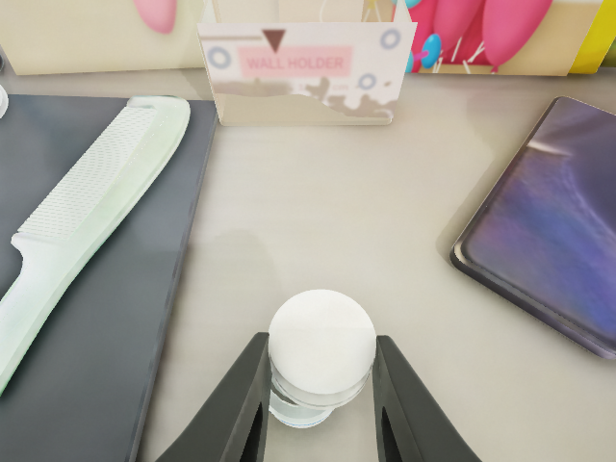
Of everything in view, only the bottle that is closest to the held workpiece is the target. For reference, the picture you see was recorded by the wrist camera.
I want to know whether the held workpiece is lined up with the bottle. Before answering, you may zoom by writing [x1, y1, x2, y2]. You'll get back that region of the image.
[180, 280, 360, 460]
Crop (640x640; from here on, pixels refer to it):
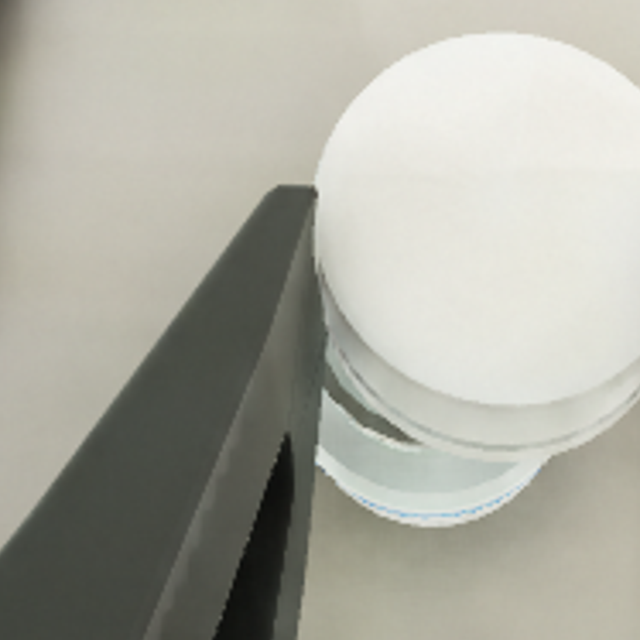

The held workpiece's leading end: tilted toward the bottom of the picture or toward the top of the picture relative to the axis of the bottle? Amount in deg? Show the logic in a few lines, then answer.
Leading end at [498, 262]
10 mm back along its center line: [504, 210]
If it were straight, that would be at [503, 229]
The difference has a component of 18.8 px toward the top of the picture
At about 14.62 px/mm, that's 18.8 / 14.62 = 1.3 mm
Its upper end leans asin(1.3 / 10) = 7° that way, so its leading end points toward the bottom of the picture
Answer: 7 degrees down

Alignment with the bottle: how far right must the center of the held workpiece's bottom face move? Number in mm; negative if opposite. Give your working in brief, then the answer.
Leading end at [498, 262], bottle at [430, 301]
Gap along the axis ≈ 7.9 mm
Pushed straight on, it lands at [495, 285]
Its miss has a component of 65.5 px right
Scale that way ≈ 12.26 px/mm
Offset = 65.5 / 12.26 = 5.3 mm
Answer: -5.3

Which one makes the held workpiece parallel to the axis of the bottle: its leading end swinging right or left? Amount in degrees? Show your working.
Leading end at [498, 262]
10 mm back along its center line: [504, 210]
If it were straight, that would be at [503, 229]
The difference has a component of 1.1 px right
At about 14.35 px/mm, that's 1.1 / 14.35 = 0.1 mm
Its upper end leans asin(0.1 / 10) = 1° that way, so its leading end points left
Answer: 1 degree right

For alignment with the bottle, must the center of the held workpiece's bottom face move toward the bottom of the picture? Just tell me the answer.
yes

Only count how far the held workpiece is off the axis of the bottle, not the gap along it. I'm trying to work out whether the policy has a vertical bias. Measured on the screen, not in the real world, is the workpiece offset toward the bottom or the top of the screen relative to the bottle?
Top

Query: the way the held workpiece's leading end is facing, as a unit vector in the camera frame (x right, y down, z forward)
[-0.01, 0.64, 0.77]

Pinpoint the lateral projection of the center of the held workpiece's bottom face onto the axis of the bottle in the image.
[428, 279]
